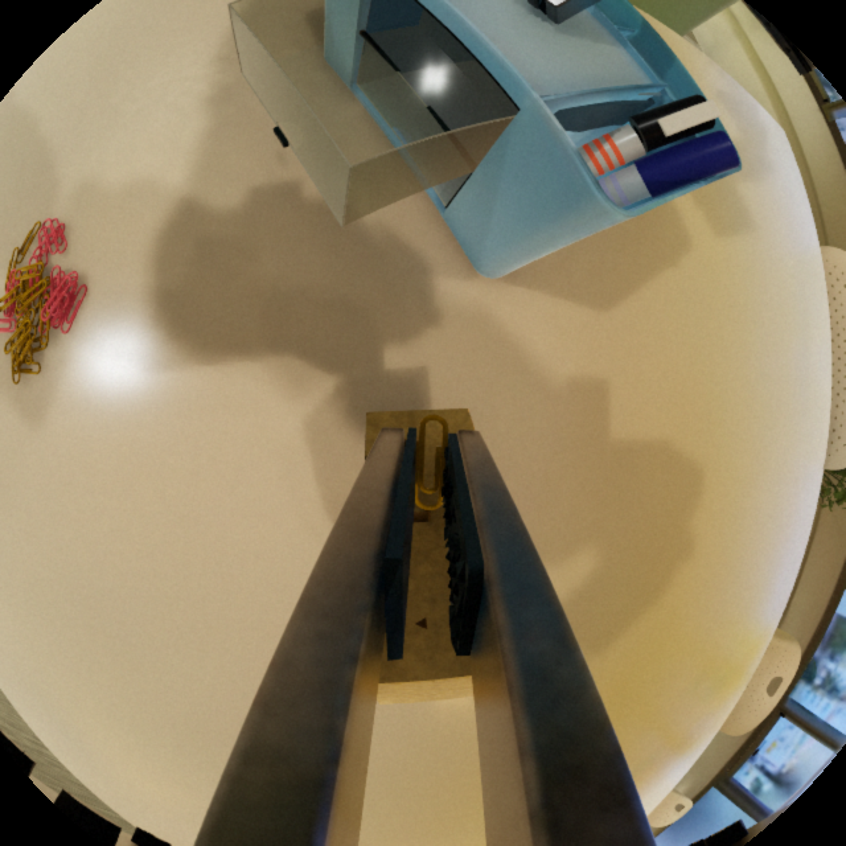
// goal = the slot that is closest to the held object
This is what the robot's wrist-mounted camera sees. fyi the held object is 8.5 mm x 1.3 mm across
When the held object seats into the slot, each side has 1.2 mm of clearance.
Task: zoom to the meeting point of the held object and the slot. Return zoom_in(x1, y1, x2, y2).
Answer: zoom_in(340, 410, 490, 560)
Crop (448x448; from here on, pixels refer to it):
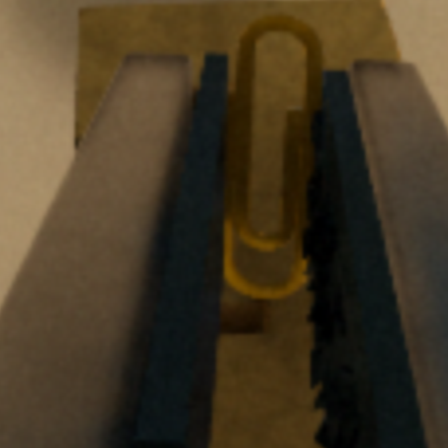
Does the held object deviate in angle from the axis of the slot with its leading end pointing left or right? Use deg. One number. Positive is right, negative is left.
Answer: 0.5
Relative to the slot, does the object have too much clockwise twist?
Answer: Yes.
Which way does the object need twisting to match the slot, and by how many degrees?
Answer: Counterclockwise, 15.9°
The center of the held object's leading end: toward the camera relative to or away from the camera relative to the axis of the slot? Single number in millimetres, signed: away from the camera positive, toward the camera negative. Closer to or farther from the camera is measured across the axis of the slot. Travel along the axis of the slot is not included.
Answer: 0.8
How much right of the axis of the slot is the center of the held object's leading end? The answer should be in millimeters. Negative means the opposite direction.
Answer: 4.3
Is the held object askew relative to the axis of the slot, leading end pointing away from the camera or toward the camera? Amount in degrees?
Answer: Toward, 11.4°
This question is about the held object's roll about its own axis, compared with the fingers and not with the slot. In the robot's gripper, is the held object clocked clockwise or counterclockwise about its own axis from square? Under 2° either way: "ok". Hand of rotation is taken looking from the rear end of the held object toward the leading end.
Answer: Clockwise
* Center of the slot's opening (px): [214, 319]
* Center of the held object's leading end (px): [261, 297]
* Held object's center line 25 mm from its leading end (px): [270, 63]
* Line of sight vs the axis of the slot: 35.6°
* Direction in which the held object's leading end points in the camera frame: [-0.02, 0.88, 0.47]
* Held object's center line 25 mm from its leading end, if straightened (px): [273, 100]
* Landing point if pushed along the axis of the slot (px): [260, 314]
